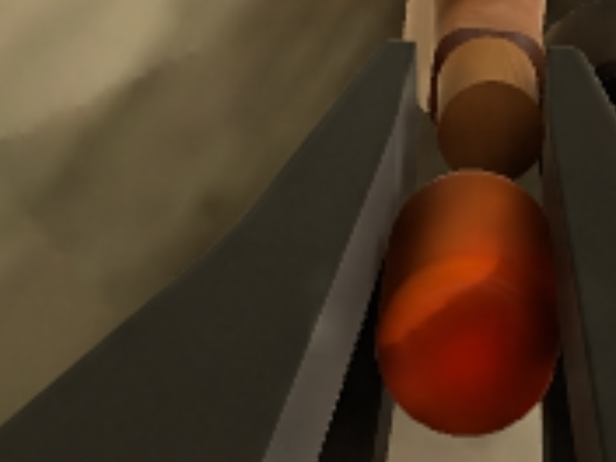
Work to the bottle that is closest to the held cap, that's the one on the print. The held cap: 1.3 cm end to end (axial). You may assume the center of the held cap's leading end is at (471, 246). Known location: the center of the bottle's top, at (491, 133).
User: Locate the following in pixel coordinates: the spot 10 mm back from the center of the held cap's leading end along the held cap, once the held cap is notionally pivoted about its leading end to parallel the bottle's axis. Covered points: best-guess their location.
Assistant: (475, 332)

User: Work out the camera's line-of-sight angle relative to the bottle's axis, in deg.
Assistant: 26.8

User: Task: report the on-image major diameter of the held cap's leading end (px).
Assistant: 167

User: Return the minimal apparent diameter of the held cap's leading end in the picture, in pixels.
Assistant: 164

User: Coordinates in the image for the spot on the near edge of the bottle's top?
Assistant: (487, 80)

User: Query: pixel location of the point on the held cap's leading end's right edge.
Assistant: (555, 241)

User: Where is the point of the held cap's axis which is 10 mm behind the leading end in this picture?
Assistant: (468, 324)

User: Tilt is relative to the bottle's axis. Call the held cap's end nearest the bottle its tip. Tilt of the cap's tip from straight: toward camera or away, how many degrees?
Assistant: Away, 3.5°

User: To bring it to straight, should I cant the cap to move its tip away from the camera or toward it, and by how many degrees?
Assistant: Tip toward the camera, 3.5°

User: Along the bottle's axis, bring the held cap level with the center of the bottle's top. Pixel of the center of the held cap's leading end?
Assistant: (468, 167)

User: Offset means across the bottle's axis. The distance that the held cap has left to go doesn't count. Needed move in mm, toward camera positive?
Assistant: 2.9 mm

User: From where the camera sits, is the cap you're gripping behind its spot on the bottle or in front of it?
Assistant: Behind

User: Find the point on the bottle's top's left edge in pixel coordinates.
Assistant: (436, 137)

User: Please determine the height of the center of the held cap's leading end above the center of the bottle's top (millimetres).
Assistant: 11.5

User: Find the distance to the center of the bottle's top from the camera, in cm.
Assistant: 10.7 cm

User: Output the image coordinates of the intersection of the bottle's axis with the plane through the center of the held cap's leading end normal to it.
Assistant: (497, 207)

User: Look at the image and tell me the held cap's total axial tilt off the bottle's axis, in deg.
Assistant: 4.4
